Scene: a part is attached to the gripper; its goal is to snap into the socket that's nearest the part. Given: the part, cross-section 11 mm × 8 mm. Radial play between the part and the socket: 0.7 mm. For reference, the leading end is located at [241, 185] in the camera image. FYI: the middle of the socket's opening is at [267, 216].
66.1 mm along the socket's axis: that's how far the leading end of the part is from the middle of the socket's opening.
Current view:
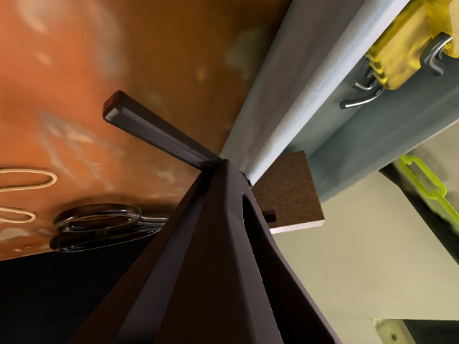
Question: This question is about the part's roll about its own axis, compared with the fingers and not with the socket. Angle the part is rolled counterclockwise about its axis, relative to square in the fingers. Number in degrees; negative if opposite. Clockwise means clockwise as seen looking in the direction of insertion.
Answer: 7

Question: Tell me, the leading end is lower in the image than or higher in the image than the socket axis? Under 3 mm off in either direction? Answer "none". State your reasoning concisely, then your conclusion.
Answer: Leading end at [241, 185], socket at [267, 216]
Gap along the axis ≈ 66.1 mm
Pushed straight in, it lands at [265, 210]
Its miss has a component of 5.8 px up in the image
Scale that way ≈ 1.31 px/mm
Offset = 5.8 / 1.31 = 4.4 mm
Final answer: higher

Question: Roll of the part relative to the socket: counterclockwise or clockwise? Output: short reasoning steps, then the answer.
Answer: Across its leading end, its midline runs from [232, 190] to [250, 180]
Matched to the socket, that would run from [231, 188] to [251, 182]
So it's rolled about 12° counterclockwise
Final answer: counterclockwise

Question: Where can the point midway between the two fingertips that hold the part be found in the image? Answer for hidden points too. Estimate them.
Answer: [223, 171]

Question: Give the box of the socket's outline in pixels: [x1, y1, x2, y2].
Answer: [258, 208, 276, 224]

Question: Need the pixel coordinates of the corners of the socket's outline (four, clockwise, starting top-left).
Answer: [258, 211], [273, 208], [276, 221], [260, 224]

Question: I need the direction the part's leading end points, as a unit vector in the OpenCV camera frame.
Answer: [0.51, 0.31, 0.80]

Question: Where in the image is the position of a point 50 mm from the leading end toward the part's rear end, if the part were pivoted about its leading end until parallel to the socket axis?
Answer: [192, 133]
